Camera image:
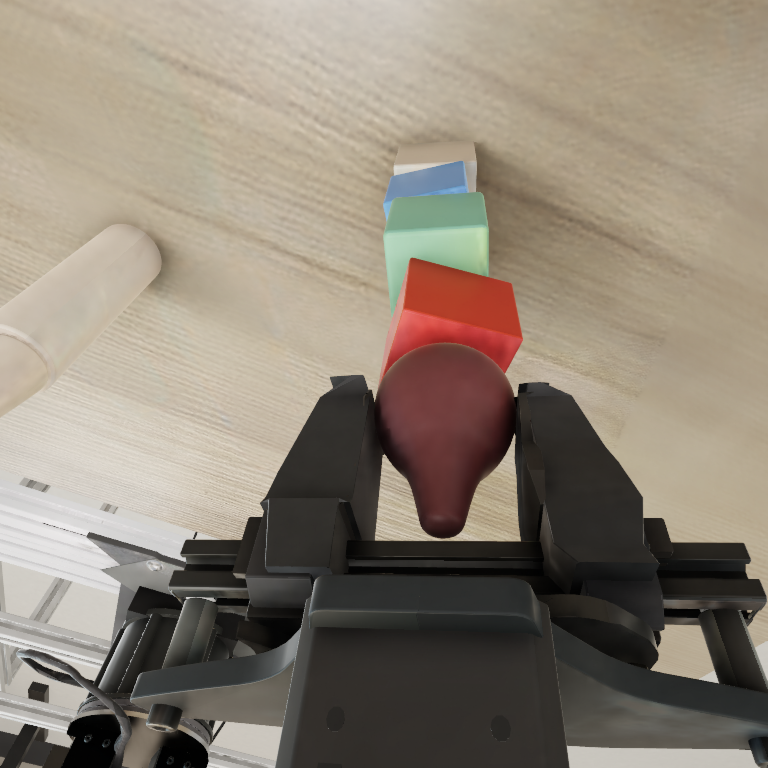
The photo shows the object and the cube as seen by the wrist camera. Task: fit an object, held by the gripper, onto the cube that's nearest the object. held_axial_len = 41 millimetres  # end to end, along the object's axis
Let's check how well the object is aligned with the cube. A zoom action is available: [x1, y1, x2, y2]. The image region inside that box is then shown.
[300, 220, 650, 570]
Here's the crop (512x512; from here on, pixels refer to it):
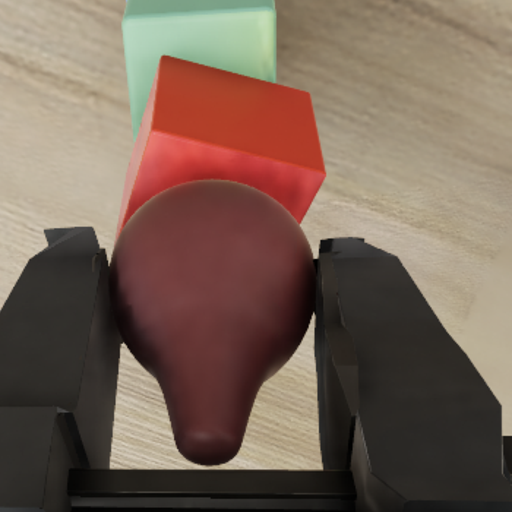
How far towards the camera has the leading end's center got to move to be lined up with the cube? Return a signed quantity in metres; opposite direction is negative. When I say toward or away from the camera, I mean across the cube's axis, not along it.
0.000
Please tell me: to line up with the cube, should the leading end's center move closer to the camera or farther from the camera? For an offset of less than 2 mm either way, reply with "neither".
neither
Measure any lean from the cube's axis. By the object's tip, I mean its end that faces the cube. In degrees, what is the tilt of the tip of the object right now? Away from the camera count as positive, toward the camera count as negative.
-3.3°
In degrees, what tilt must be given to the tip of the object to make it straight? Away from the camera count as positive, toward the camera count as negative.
+3.3°
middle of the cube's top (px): (212, 221)
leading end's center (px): (211, 246)
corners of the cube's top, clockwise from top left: (150, 127), (328, 174), (265, 303), (108, 264)
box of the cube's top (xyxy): [108, 127, 328, 303]
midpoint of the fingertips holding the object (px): (211, 274)
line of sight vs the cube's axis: 35.8°
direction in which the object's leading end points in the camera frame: [0.10, -0.65, 0.76]
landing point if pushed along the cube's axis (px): (212, 222)
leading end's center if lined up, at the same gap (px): (212, 245)
